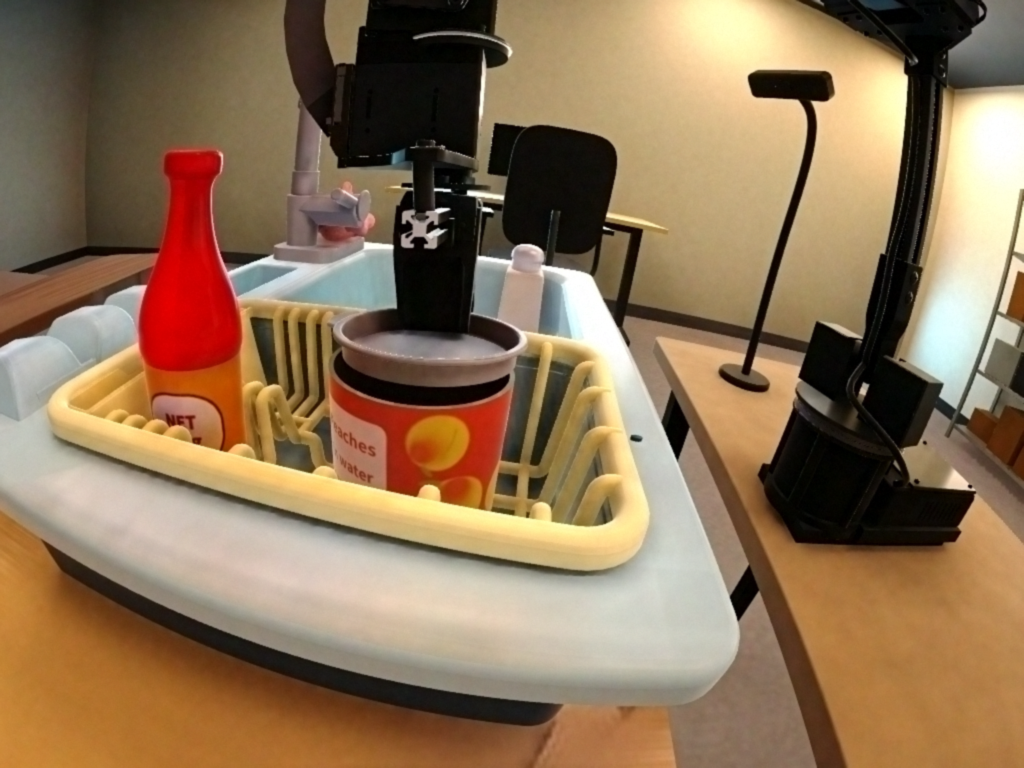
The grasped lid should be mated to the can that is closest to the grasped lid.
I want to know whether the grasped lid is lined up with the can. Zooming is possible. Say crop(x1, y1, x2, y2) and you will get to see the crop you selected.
crop(210, 170, 600, 560)
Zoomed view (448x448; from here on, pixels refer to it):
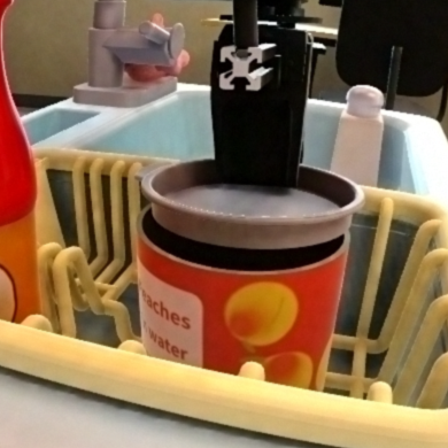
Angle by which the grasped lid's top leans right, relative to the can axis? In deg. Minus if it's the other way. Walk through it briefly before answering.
Lower end at (252, 211)
10 mm back along its center line: (254, 178)
If it were straight, that would be at (254, 179)
The difference has a component of 0.6 px left
At about 3.44 px/mm, that's 0.6 / 3.44 = 0.2 mm
Its top leans asin(0.2 / 10) = 1° that way, so its lower end points right
=> -1
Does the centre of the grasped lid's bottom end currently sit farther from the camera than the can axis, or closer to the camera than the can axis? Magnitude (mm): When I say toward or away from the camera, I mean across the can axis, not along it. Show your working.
Lower end at (252, 211), can at (243, 223)
Gap along the axis ≈ 3.2 mm
Pushed straight in, it lands at (251, 221)
Its miss has a component of 2.8 px farther from the camera
Scale that way ≈ 1.33 px/mm
Offset = 2.8 / 1.33 = 2.1 mm
=> Farther, 2.1 mm
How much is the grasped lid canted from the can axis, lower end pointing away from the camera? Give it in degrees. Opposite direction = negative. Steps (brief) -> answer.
Lower end at (252, 211)
10 mm back along its center line: (254, 178)
If it were straight, that would be at (254, 179)
The difference has a component of 0.7 px farther from the camera
At about 1.1 px/mm, that's 0.7 / 1.1 = 0.6 mm
Its top leans asin(0.6 / 10) = 3° that way, so its lower end points closer to the camera
=> -3
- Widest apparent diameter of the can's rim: 203 px
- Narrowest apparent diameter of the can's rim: 82 px
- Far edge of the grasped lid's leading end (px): (253, 184)
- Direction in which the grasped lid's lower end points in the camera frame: [-0.12, 0.93, 0.36]
